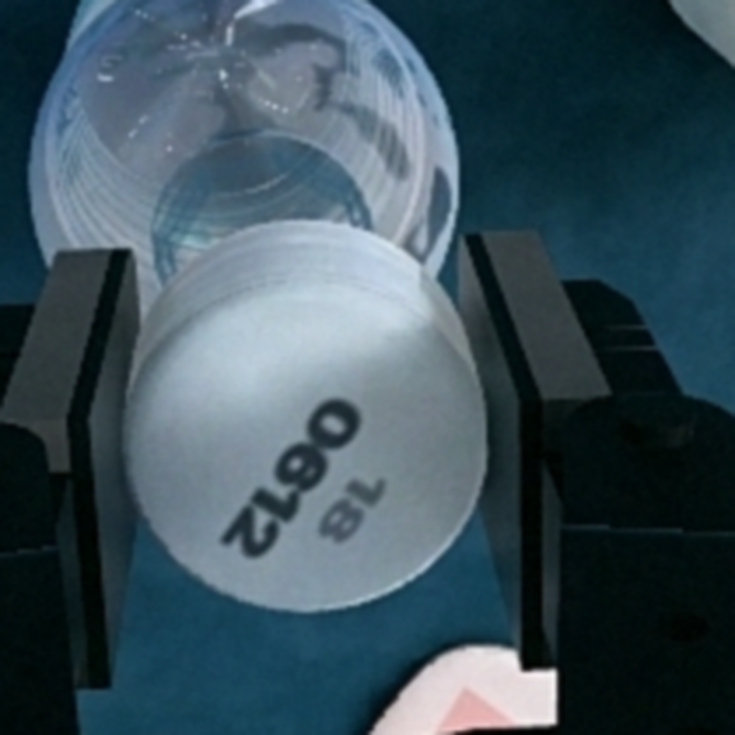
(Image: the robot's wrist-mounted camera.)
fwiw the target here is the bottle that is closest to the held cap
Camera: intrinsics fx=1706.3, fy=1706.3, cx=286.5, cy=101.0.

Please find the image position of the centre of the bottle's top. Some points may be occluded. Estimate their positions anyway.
(272, 275)
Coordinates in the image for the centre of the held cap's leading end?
(301, 372)
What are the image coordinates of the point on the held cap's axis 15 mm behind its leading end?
(305, 450)
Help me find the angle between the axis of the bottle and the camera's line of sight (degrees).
17°
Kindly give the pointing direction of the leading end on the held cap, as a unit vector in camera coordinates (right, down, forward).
[-0.01, -0.28, 0.96]
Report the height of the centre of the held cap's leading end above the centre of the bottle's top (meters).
0.0308 m
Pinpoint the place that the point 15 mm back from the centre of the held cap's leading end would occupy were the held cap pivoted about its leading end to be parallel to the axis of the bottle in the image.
(319, 433)
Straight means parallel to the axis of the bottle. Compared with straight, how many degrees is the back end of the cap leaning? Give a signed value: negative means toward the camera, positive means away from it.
+4°
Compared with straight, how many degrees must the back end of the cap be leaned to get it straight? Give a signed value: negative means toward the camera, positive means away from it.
-4°
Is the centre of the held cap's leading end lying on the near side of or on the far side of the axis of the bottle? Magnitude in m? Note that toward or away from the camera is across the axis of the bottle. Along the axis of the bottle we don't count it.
Far side, 0.0003 m
